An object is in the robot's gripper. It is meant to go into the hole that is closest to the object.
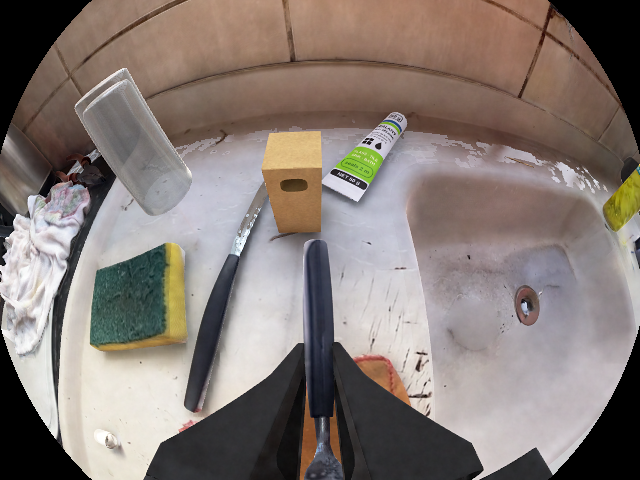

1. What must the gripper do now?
Move the object 13 mm to the left and 8 mm toward the viewer. Then push it straight in.
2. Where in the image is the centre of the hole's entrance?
(293, 185)
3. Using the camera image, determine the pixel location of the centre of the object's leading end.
(315, 240)
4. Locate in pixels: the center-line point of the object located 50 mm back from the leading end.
(318, 337)
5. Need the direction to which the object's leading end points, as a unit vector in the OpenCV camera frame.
[-0.03, -0.87, 0.49]
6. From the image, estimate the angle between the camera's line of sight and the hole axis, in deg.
47.7°
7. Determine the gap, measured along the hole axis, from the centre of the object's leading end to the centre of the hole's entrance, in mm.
31 mm
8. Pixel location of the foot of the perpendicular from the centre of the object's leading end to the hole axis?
(291, 232)
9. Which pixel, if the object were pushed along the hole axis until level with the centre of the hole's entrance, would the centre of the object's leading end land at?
(315, 195)
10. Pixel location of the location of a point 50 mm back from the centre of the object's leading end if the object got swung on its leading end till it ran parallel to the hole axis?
(317, 337)
